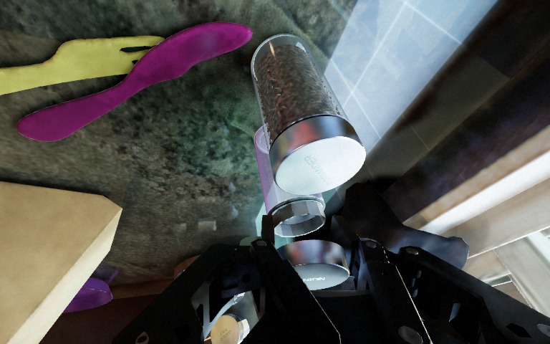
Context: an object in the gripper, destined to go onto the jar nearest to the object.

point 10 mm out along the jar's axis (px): [303, 240]
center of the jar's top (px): [299, 226]
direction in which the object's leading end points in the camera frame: [-0.03, -0.74, 0.68]
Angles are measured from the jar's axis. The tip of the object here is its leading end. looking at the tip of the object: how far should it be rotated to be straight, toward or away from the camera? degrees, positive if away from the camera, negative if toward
-8°
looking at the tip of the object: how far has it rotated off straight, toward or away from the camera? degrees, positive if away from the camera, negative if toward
+8°
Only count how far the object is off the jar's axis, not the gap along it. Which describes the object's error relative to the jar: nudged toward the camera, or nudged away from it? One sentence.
It's nudged toward the camera.
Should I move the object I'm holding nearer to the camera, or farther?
I should move it farther.
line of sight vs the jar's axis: 68°
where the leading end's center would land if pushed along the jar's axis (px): [297, 218]
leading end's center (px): [307, 256]
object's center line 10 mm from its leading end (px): [309, 274]
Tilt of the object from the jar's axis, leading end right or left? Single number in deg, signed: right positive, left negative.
7
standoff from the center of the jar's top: 0.0250 m
